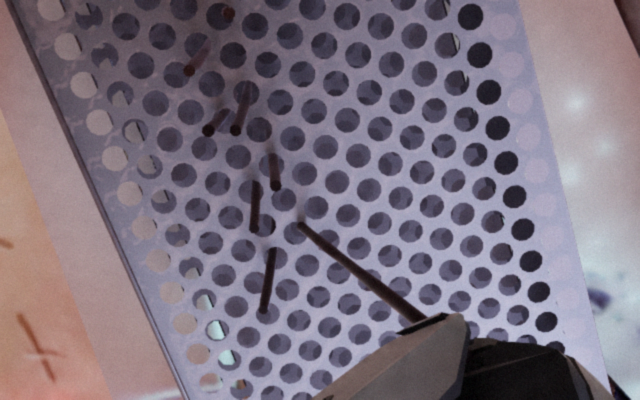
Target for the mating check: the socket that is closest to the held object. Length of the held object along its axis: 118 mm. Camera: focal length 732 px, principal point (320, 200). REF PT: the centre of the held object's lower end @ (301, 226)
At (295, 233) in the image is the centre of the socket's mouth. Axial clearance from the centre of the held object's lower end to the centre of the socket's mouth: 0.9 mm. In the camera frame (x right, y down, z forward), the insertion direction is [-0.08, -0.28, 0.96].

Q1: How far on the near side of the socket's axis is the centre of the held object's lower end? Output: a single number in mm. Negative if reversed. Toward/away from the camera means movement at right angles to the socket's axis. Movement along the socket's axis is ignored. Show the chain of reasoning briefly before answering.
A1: Leading end at (301, 226), socket at (295, 233)
Gap along the axis ≈ 0.9 mm
Pushed straight in, it lands at (301, 225)
Its miss has a component of 6.8 px to the near side
Scale that way ≈ 2.91 px/mm
Offset = 6.8 / 2.91 = 2.3 mm
=> 2.3
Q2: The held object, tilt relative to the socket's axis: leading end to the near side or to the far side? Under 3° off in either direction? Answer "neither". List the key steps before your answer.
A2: Leading end at (301, 226)
50 mm back along its center line: (347, 262)
If it were straight, that would be at (311, 288)
The difference has a component of 18.1 px to the near side
At about 3.59 px/mm, that's 18.1 / 3.59 = 5.0 mm
Its back end leans asin(5.0 / 50) = 6° that way, so its leading end points to the far side
=> Far side
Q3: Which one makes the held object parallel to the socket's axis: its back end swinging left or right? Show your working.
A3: Leading end at (301, 226)
50 mm back along its center line: (347, 262)
If it were straight, that would be at (311, 288)
The difference has a component of 39.0 px right
At about 3.88 px/mm, that's 39.0 / 3.88 = 10.1 mm
Its back end leans asin(10.1 / 50) = 12° that way, so its leading end points left
=> Left
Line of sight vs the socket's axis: 19°
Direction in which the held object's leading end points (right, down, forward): [-0.26, -0.15, 0.95]
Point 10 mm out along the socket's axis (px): (297, 243)
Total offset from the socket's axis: 3.2 mm
